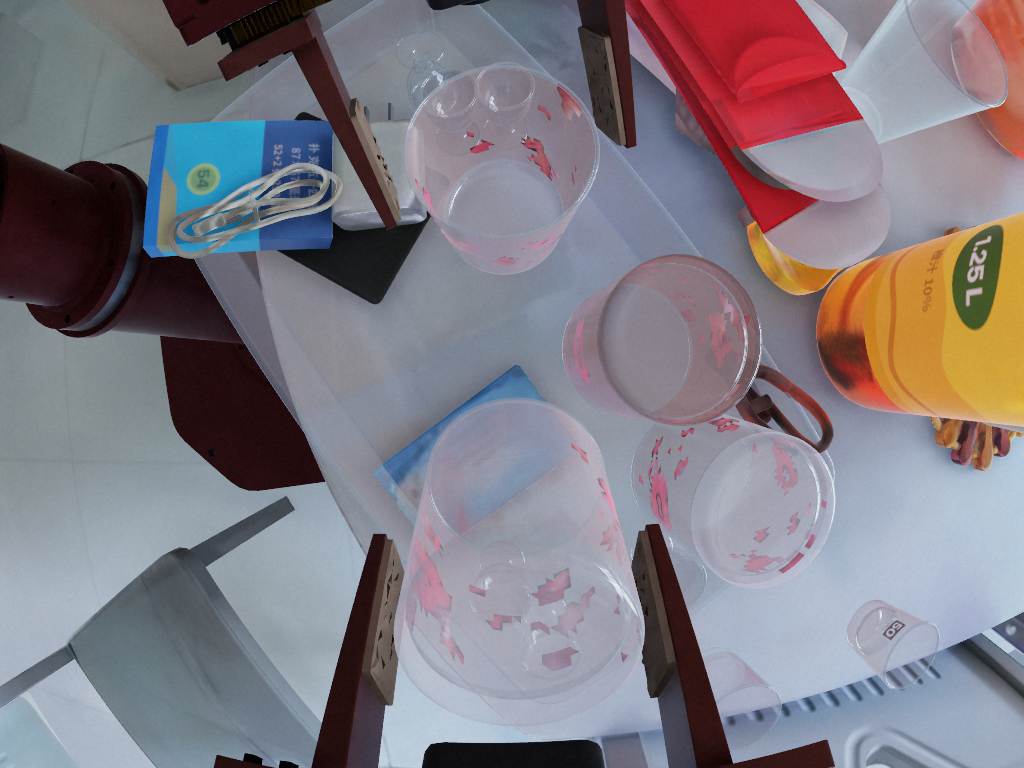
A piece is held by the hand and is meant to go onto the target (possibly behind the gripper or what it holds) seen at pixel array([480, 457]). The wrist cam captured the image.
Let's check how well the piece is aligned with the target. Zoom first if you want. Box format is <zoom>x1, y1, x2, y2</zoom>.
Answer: <zoom>310, 278, 800, 768</zoom>
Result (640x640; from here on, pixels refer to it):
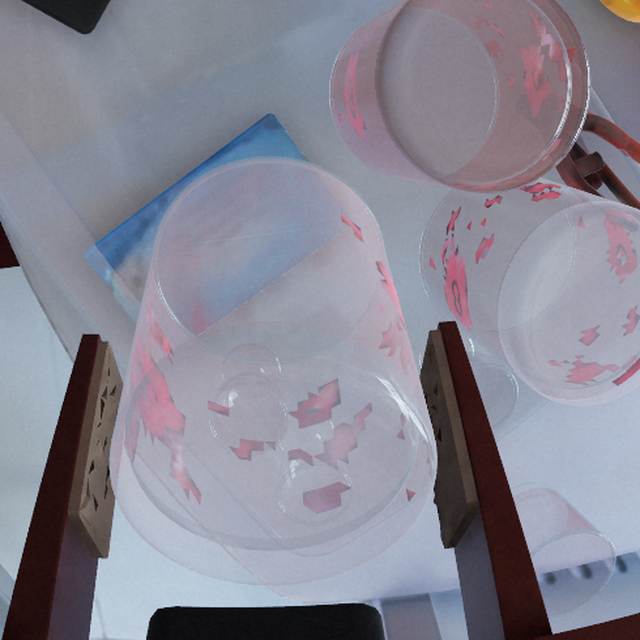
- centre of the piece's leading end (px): (269, 267)
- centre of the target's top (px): (222, 234)
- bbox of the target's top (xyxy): [92, 109, 355, 352]
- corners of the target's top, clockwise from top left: (92, 243), (271, 109), (355, 223), (177, 352)
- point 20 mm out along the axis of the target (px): (219, 244)
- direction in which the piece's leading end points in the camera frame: [-0.01, -0.27, 0.96]
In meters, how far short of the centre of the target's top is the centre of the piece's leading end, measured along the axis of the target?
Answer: Unclear when looking along the axis: roughly 0.053 to 0.080 m. A side view would help.
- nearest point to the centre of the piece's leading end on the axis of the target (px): (210, 268)
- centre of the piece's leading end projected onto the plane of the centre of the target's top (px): (267, 233)
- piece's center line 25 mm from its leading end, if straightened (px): (270, 287)
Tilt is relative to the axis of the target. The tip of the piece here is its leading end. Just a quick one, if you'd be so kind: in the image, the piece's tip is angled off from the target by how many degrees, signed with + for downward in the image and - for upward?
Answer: -15°
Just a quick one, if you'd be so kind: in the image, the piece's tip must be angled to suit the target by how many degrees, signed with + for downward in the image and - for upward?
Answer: +15°
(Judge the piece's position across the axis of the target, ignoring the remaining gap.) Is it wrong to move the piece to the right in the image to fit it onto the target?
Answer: Yes
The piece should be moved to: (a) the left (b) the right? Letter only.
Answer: a
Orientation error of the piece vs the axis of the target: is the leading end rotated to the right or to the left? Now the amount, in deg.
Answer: 0°
